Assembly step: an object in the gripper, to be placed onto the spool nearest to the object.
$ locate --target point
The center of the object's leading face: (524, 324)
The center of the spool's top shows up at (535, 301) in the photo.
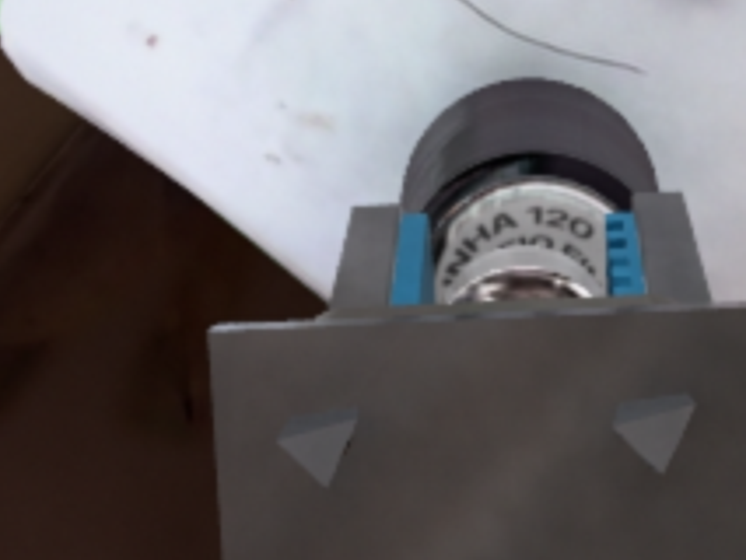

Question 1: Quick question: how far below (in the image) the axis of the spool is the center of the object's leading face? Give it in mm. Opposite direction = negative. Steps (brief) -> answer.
Leading end at (524, 324), spool at (535, 301)
Gap along the axis ≈ 13.0 mm
Pushed straight on, it lands at (523, 305)
Its miss has a component of 3.4 px down in the image
Scale that way ≈ 7.58 px/mm
Offset = 3.4 / 7.58 = 0.4 mm
=> 0.4

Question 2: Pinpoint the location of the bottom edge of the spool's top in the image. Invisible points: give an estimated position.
(535, 421)

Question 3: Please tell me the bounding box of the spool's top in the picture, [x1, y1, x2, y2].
[413, 179, 658, 421]

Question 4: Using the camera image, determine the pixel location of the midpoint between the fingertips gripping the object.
(521, 285)

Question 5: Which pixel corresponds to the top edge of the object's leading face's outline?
(524, 243)

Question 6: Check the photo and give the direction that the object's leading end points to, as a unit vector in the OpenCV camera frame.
[0.02, -0.32, 0.95]
